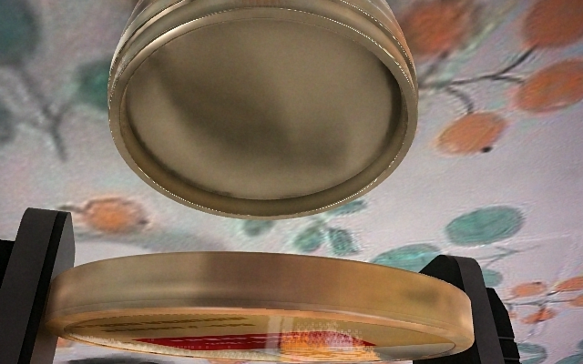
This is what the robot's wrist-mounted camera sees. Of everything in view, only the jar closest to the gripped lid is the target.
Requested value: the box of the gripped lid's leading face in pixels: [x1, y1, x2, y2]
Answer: [53, 250, 470, 333]
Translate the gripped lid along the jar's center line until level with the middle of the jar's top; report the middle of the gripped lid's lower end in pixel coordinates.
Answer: (263, 140)
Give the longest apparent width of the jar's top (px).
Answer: 312
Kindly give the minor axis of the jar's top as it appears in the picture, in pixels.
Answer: 212
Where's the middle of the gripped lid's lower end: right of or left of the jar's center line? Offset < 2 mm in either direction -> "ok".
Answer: ok
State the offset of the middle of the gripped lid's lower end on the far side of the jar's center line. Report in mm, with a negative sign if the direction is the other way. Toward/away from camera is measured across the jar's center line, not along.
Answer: 0.6
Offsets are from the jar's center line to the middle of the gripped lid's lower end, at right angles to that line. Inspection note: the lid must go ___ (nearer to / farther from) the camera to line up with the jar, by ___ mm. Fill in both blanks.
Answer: Nearer to, 0.6 mm
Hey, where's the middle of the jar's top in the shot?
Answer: (265, 138)
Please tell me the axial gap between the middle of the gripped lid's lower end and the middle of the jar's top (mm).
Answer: 41.9
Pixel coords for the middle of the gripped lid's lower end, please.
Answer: (263, 305)
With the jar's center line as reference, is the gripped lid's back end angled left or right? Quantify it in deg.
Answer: 3 degrees left
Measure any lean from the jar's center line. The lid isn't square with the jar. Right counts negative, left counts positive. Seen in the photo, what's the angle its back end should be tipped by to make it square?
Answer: -3°
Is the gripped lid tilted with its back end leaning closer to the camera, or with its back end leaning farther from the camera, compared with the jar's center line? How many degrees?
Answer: 14 degrees farther
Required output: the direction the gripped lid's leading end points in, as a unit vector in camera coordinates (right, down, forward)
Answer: [0.03, -0.92, 0.40]
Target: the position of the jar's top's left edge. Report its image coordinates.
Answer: (111, 138)
